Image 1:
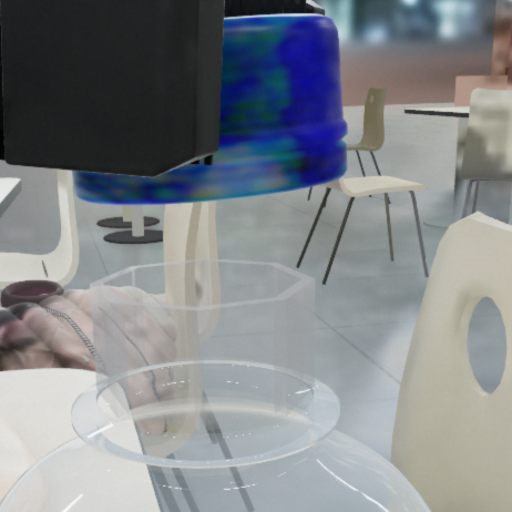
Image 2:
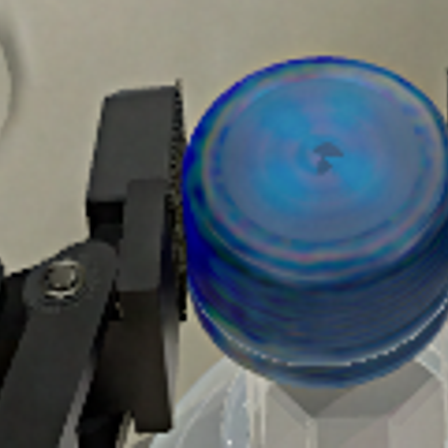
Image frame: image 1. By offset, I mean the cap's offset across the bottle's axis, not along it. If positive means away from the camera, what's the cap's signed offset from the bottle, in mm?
+2 mm
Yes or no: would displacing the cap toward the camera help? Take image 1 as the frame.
Yes
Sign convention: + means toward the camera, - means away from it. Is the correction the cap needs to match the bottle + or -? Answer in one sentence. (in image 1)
The correction is +.
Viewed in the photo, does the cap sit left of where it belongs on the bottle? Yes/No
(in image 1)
No
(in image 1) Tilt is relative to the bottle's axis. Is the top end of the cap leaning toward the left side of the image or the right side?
Left side
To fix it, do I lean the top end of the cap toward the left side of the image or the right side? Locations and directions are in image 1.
Right side
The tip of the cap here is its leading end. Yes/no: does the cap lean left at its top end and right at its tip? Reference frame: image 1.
yes
